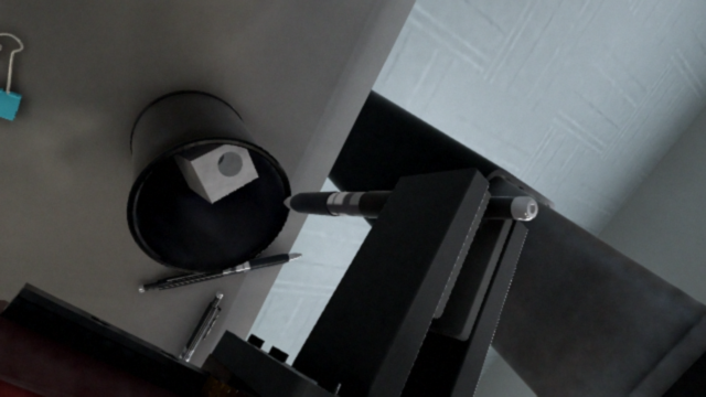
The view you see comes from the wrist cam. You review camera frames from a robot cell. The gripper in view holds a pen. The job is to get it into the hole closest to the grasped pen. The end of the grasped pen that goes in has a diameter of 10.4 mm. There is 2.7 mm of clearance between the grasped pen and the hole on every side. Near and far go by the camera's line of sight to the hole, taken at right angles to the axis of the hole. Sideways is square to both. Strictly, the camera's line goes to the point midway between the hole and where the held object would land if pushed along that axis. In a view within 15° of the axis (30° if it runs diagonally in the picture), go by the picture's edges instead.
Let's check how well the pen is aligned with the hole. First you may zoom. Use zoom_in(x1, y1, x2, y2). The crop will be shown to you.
zoom_in(180, 100, 340, 260)
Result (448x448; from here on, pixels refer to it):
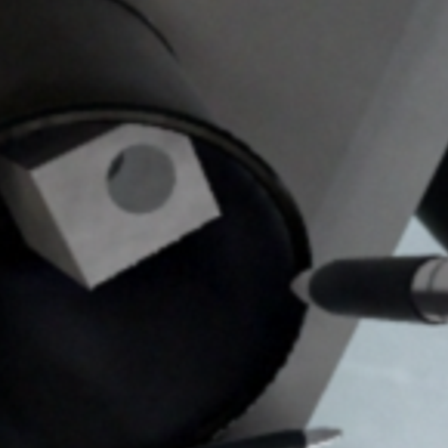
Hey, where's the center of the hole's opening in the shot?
(141, 179)
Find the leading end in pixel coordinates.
(296, 286)
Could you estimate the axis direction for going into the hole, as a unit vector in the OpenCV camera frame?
[-0.64, -0.27, 0.72]
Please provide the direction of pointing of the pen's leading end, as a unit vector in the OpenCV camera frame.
[-0.56, 0.00, 0.83]
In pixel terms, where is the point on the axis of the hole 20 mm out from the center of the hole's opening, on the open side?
(182, 199)
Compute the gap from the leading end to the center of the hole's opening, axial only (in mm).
51.8 mm
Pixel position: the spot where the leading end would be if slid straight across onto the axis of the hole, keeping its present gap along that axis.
(258, 237)
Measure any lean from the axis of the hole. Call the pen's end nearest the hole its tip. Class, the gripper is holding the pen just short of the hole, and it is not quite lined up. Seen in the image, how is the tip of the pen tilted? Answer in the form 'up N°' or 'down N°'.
down 11°
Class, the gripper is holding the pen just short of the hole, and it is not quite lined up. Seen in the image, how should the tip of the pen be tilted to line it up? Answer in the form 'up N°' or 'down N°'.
up 11°
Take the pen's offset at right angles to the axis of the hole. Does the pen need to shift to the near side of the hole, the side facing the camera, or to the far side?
near
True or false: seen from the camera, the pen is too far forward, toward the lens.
False
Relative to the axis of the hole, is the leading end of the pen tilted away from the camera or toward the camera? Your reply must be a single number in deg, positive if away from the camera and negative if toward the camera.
13
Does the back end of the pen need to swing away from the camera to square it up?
Yes
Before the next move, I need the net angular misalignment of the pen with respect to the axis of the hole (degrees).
17°
